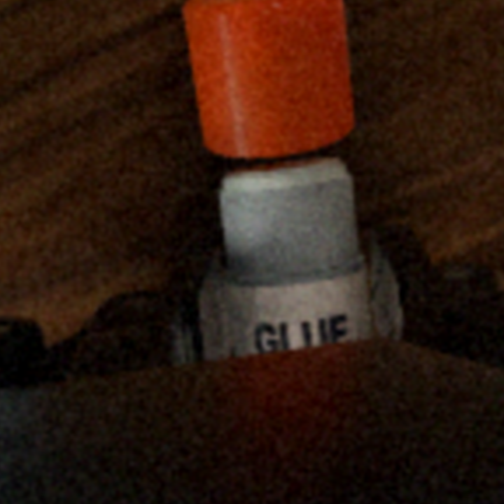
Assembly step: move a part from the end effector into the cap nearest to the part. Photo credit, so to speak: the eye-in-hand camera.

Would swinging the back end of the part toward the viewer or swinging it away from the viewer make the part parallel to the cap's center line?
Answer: away

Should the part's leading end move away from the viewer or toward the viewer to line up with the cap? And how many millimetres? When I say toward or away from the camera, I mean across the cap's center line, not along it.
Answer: 0.1 mm toward
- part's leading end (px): [282, 164]
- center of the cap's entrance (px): [279, 132]
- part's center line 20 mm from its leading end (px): [294, 271]
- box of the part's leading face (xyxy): [222, 156, 343, 173]
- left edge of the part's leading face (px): [221, 172]
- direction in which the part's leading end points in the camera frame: [-0.12, -0.98, -0.15]
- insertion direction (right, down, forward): [-0.14, -0.90, -0.41]
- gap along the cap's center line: 6.2 mm
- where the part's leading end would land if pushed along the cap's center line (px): [278, 132]
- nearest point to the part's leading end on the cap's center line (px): [283, 164]
